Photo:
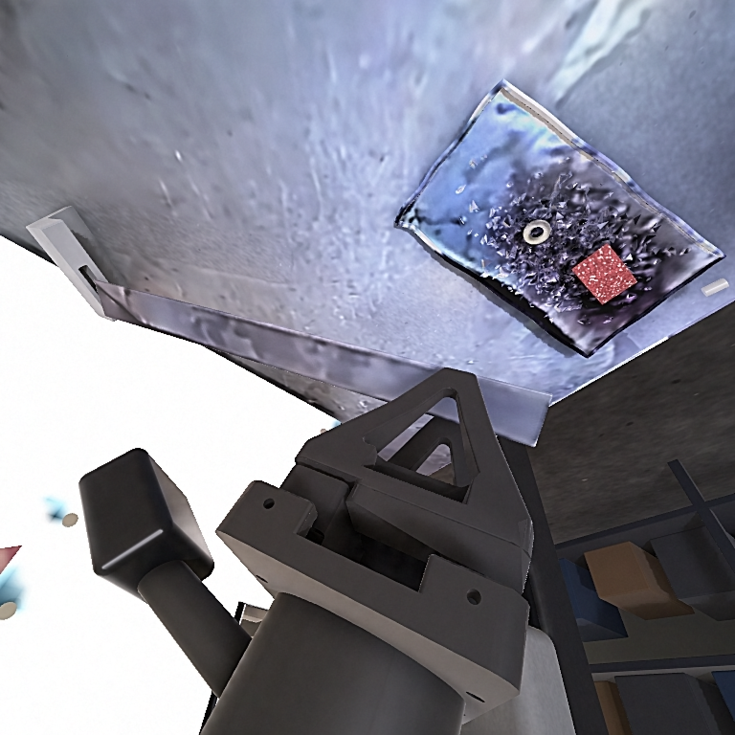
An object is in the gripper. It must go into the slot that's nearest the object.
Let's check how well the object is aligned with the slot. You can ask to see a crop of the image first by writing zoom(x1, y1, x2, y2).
zoom(40, 190, 210, 360)
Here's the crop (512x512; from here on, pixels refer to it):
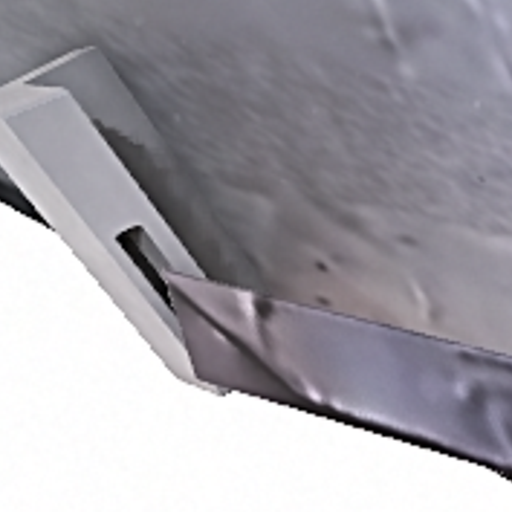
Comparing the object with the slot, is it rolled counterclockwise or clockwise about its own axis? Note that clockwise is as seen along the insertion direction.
clockwise
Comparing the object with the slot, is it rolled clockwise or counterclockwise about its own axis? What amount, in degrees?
clockwise, 19°
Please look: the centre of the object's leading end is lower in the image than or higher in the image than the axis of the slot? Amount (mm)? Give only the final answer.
lower, 7.8 mm
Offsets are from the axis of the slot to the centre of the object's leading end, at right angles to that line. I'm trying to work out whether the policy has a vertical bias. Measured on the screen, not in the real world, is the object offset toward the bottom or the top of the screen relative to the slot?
Bottom
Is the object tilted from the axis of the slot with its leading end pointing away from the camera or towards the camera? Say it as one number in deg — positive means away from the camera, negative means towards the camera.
-9
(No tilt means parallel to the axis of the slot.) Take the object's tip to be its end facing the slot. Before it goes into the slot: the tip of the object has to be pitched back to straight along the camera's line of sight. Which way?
Away from the lens
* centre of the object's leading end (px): [182, 325]
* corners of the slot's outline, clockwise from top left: [113, 236], [139, 223], [226, 337], [202, 350]
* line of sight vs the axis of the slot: 21°
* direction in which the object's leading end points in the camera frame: [-0.90, -0.24, 0.37]
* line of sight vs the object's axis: 31°
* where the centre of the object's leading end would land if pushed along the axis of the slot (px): [163, 319]
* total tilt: 9°
